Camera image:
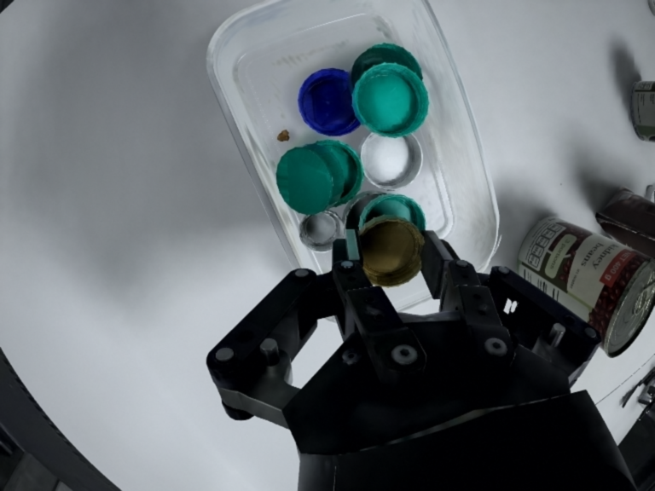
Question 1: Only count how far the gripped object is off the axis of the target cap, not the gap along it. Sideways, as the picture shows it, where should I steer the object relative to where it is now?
Further right

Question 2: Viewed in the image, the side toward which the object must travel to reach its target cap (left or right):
Right

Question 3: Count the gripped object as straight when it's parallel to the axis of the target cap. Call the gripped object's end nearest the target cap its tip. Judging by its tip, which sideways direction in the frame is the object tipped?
Right

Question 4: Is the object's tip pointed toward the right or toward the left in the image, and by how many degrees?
Toward the right, 7.1°

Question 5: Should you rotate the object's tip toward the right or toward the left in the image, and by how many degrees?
Toward the left, 7.1°

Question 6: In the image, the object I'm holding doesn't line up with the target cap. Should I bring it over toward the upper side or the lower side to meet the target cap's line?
upper

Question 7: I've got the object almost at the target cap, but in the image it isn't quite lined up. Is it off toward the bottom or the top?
bottom

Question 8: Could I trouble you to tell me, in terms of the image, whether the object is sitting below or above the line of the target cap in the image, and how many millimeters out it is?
Below, 8.2 mm
